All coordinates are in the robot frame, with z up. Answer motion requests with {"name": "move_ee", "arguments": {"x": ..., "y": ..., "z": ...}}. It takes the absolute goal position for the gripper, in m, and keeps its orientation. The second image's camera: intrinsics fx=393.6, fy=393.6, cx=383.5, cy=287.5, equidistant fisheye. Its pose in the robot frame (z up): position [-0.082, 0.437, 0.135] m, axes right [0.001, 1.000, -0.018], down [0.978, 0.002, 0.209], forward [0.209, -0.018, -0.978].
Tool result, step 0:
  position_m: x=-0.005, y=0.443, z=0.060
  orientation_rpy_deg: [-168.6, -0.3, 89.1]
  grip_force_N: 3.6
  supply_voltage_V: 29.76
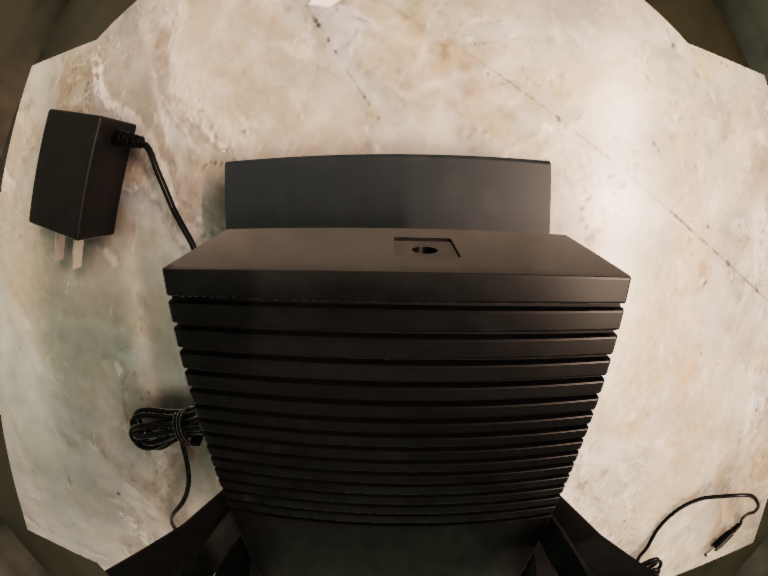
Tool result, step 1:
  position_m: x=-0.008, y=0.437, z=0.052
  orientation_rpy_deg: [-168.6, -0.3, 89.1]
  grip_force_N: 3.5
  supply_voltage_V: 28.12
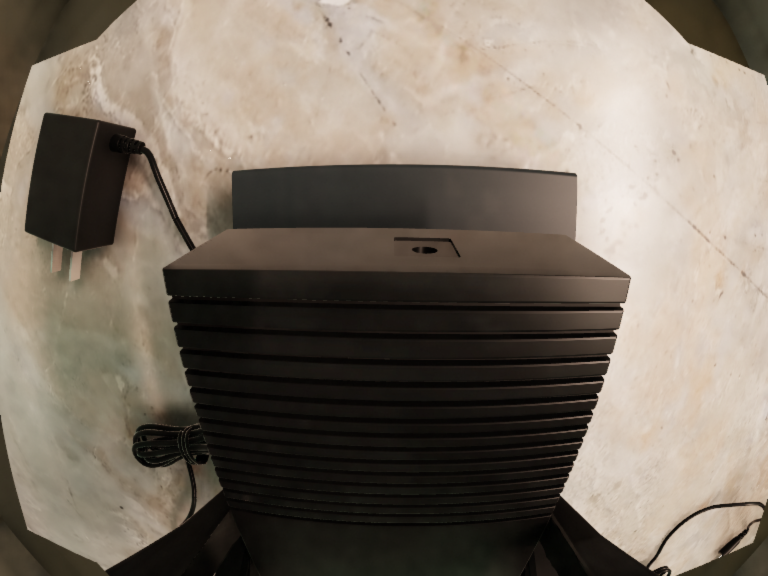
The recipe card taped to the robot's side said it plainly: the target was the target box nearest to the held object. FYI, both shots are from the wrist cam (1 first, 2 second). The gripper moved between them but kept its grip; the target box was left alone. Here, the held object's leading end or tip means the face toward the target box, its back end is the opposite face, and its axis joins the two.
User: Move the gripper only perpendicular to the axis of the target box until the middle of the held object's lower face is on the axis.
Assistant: {"name": "move_ee", "arguments": {"x": -0.014, "y": 0.441, "z": 0.052}}

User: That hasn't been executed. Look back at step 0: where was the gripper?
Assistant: x=-0.005, y=0.443, z=0.060
